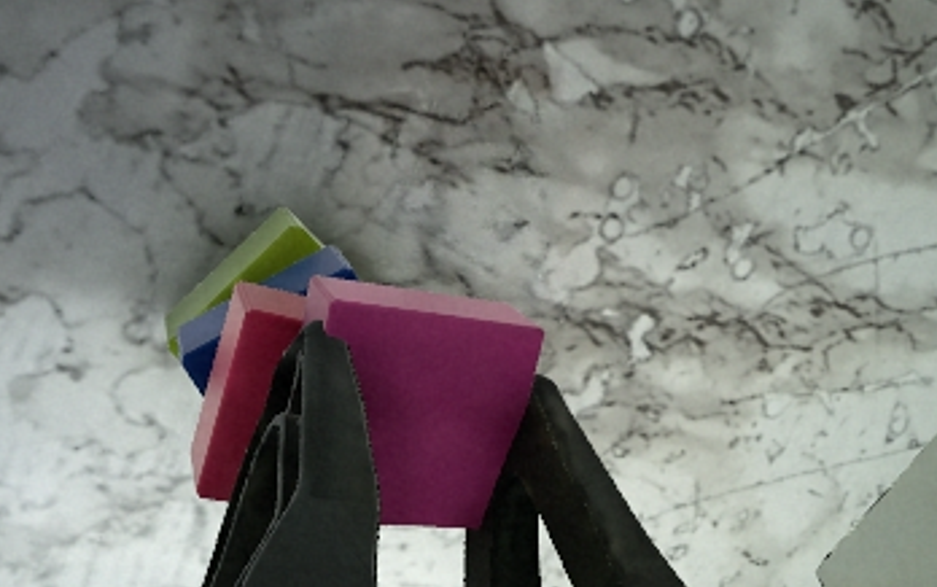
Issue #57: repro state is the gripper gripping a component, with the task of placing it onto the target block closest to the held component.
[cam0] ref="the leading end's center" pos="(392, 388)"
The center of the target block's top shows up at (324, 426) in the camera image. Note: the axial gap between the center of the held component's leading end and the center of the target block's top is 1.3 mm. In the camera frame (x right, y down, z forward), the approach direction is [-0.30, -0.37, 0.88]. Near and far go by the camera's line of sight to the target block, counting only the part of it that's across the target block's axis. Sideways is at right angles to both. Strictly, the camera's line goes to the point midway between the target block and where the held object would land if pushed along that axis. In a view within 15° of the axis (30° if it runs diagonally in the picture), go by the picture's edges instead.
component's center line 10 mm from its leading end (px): (411, 412)
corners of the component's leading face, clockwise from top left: (309, 273), (508, 302), (465, 490), (274, 476)
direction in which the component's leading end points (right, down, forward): [-0.32, -0.32, 0.89]
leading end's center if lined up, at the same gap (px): (325, 430)
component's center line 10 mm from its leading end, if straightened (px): (410, 416)
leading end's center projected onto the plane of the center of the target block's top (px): (390, 385)
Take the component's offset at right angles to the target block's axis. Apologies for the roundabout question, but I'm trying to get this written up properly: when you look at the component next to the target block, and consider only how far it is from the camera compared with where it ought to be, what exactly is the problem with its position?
It's too close to the camera
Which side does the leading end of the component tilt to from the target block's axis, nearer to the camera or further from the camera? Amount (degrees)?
further, 2°
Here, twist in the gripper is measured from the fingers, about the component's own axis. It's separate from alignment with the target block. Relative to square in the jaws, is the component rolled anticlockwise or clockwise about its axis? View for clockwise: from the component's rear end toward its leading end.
anticlockwise
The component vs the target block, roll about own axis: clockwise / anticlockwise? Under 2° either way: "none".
anticlockwise
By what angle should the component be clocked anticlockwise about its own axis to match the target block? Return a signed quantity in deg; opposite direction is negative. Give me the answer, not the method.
-6
